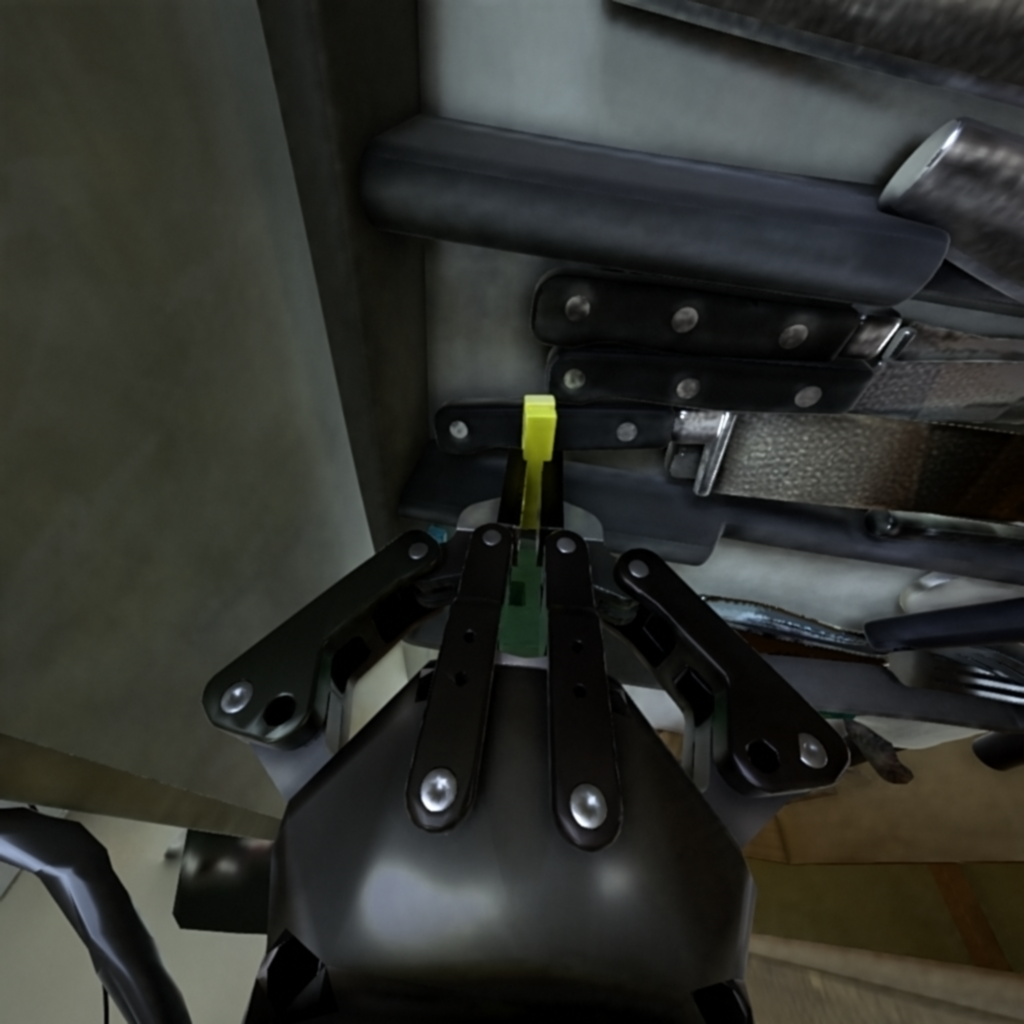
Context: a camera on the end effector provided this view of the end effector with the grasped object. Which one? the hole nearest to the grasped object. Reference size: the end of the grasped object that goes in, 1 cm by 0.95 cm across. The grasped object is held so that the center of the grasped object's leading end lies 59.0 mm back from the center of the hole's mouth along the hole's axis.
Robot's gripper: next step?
Swing the grasped object's tail end 6° right and 4° away from the camera, pivoting on its leading end. Twist it 4° clockwise, as seen from its tail end. Then slide it straight in.
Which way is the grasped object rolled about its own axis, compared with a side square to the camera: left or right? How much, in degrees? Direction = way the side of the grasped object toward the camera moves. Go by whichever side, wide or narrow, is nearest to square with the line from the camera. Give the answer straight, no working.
8° right
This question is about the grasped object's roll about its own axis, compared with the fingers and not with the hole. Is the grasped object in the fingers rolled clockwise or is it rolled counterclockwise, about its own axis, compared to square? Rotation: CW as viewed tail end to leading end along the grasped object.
Counterclockwise
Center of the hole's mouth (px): (512, 592)
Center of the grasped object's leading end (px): (530, 520)
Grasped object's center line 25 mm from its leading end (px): (534, 478)
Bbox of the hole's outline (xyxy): [498, 579, 525, 606]
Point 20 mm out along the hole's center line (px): (517, 571)
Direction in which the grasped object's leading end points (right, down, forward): [-0.02, 0.65, 0.76]
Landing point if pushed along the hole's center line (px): (512, 593)
